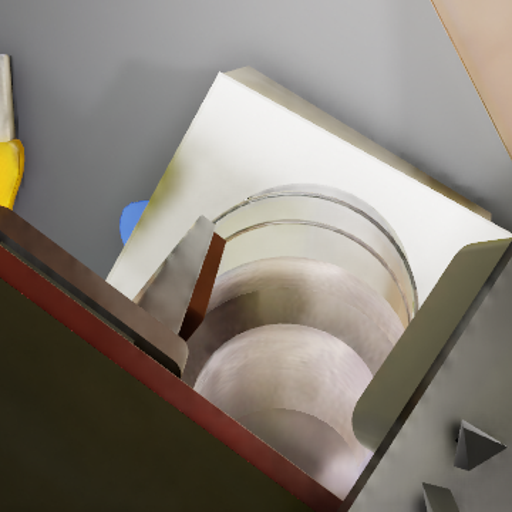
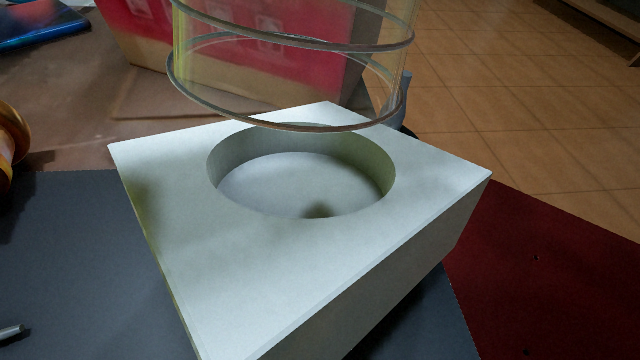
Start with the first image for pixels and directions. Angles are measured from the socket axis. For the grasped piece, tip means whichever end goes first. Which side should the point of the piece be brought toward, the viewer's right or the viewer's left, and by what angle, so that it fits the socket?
The viewer's left, 6°

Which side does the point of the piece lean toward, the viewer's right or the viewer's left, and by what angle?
The viewer's right, 6°

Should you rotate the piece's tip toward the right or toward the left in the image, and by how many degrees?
Toward the left, 6°

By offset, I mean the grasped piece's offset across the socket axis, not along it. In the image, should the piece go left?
No

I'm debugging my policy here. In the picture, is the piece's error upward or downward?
Upward

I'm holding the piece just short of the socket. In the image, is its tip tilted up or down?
Up
